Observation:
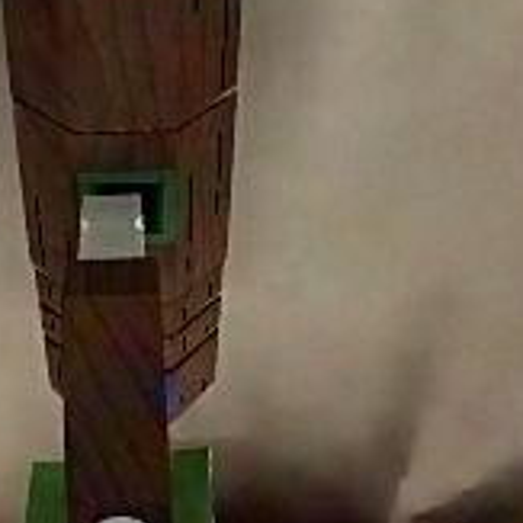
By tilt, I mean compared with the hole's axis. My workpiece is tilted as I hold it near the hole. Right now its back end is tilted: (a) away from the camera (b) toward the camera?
b

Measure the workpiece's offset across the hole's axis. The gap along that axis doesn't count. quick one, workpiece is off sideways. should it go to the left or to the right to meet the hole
to the right

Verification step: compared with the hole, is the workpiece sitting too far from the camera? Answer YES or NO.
NO

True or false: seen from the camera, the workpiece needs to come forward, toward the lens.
False
